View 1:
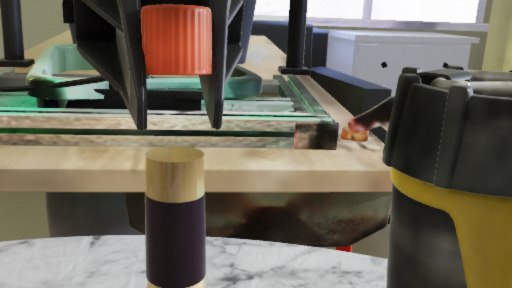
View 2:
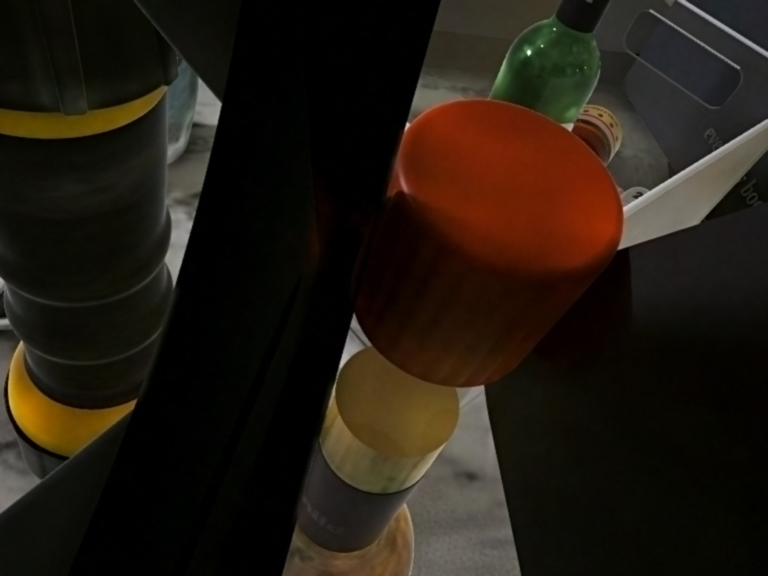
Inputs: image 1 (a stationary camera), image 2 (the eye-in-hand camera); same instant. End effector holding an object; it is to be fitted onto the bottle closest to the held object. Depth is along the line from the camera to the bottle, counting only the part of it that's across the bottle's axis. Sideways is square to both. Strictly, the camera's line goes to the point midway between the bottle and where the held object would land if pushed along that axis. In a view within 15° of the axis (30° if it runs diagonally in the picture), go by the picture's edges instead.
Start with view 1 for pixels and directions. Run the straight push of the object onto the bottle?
Not yet. Tilt the object's tail end 5° nearer to the camera, pivoting on its lower end. Move the object 1.0 mm to the left and 2.2 mm nearer to the camera. Then guide it straight on.
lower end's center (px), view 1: (177, 73)
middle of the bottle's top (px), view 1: (174, 153)
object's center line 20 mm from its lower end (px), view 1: (176, 13)
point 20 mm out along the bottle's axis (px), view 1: (174, 97)
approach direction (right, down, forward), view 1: [-0.04, 0.96, 0.26]
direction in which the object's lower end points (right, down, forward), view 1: [0.00, 0.98, 0.18]
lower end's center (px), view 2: (444, 299)
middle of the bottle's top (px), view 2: (398, 396)
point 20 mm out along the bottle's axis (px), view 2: (436, 324)
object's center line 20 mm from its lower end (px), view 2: (509, 190)
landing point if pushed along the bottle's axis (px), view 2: (389, 406)
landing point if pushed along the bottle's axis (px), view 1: (177, 151)
